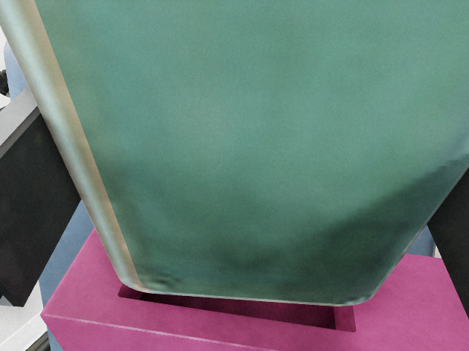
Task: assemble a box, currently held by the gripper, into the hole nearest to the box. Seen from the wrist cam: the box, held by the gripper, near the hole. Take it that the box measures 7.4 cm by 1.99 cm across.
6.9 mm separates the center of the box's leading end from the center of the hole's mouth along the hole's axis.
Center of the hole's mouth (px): (237, 283)
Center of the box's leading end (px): (244, 271)
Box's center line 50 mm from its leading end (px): (256, 158)
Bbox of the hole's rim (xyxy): [116, 243, 356, 333]
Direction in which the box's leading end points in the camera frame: [-0.03, 0.69, 0.72]
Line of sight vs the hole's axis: 33°
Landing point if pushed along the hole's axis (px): (243, 283)
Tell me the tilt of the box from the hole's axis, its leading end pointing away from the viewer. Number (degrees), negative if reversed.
+6
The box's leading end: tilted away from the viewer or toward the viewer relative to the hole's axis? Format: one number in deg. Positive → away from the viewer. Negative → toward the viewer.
+6
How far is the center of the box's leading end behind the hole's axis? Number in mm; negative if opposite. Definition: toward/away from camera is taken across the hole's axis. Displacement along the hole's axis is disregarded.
+0.4
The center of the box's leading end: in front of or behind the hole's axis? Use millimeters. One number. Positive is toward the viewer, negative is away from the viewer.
-0.4
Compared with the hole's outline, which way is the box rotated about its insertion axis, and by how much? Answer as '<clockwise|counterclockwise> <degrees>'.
counterclockwise 5
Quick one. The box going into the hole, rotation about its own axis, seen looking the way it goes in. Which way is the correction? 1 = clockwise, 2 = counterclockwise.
1
